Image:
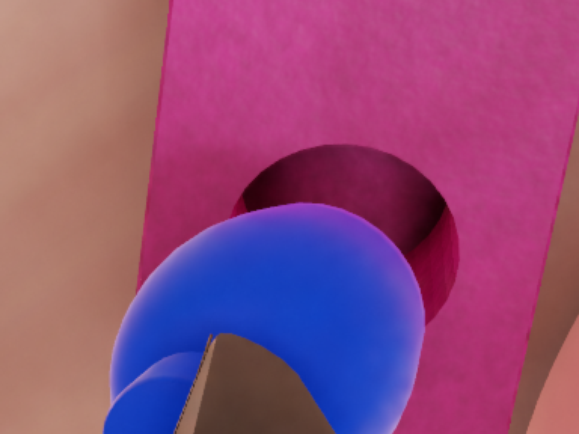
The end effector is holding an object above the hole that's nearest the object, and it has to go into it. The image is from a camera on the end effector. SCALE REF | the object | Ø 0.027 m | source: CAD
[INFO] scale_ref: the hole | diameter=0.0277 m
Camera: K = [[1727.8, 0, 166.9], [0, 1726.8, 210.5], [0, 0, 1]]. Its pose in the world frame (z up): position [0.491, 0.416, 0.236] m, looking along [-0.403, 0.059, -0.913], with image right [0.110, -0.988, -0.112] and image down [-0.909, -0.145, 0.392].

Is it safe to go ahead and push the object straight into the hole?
Not yet. Swing the object's back end 15° right and 8° away from the camera, pivoting on its leading end. Move the object 0.002 m right and 0.006 m away from the camera. Then guide it straight in.

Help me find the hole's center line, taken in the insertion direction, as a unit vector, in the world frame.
[0.00, 0.00, -1.00]

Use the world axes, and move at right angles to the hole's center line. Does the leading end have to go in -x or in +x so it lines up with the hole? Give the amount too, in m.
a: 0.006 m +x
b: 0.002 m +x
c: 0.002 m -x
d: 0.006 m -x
d

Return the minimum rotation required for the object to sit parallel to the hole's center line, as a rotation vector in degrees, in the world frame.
[16, -6, 0]
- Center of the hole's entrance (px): (340, 253)
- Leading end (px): (316, 309)
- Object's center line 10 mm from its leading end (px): (287, 339)
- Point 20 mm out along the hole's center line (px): (337, 329)
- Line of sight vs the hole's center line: 24°
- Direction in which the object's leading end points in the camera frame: [0.37, -0.24, 0.90]
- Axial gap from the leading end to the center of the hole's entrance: 0.027 m
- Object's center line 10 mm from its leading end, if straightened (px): (313, 354)
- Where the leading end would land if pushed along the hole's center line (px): (324, 206)
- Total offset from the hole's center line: 0.006 m
